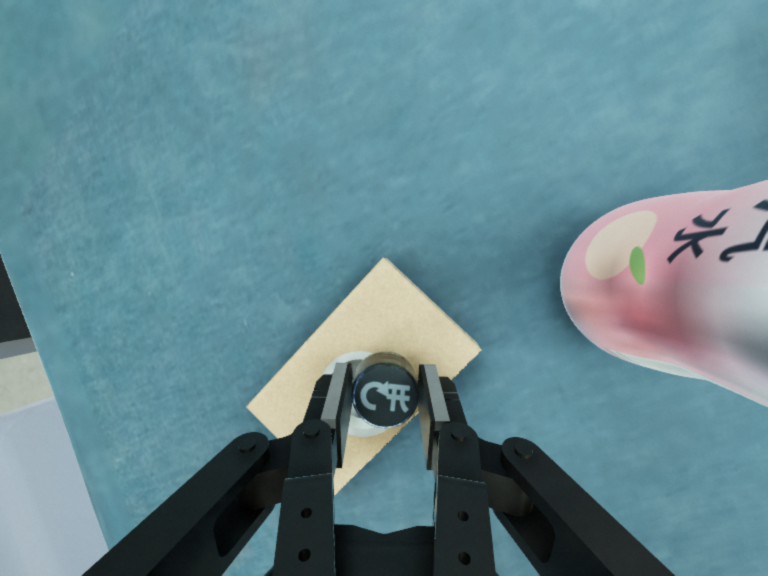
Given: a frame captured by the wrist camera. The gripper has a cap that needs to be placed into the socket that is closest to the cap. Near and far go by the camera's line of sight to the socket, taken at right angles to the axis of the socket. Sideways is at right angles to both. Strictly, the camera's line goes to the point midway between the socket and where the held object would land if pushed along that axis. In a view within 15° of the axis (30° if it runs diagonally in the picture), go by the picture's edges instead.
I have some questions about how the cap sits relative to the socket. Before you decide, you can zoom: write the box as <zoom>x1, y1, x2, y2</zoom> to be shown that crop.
<zoom>280, 280, 480, 480</zoom>
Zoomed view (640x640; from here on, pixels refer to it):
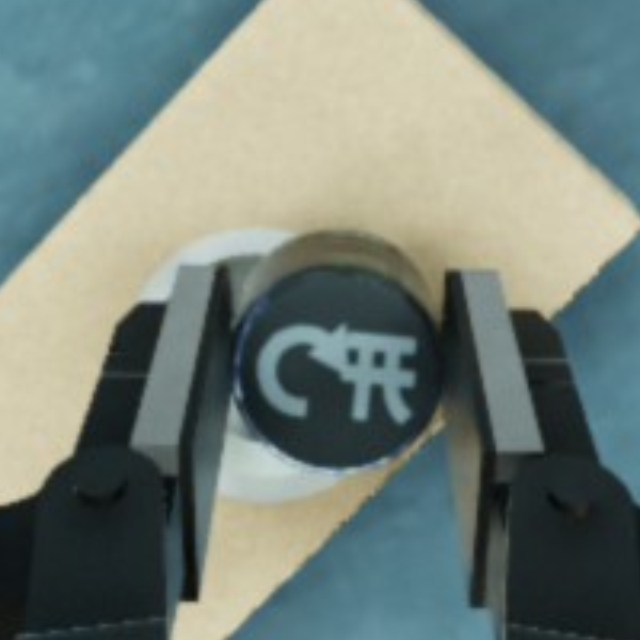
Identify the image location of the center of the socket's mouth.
[258, 365]
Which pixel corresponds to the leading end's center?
[338, 326]
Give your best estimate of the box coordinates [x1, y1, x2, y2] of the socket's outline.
[148, 253, 372, 476]
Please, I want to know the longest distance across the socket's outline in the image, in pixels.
229 px
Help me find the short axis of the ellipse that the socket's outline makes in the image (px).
216 px
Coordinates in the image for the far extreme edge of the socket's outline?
[214, 464]
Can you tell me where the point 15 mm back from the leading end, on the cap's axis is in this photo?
[336, 362]
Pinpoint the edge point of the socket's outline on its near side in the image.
[304, 265]
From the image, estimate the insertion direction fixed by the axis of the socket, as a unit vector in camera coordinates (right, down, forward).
[0.13, -0.06, 0.99]
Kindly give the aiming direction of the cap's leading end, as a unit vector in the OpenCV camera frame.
[0.02, -0.06, 1.00]
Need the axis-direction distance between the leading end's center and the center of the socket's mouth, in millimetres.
3 mm
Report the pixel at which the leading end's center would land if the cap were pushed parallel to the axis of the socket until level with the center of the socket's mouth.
[340, 320]
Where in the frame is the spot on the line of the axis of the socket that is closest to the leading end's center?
[255, 372]
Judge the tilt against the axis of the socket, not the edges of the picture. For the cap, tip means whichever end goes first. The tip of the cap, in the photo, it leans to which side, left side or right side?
left
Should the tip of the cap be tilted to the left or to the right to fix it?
The tip should be tilted to the right.
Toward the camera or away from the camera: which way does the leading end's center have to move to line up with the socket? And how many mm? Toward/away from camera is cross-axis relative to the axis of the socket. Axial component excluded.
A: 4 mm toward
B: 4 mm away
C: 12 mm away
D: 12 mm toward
C
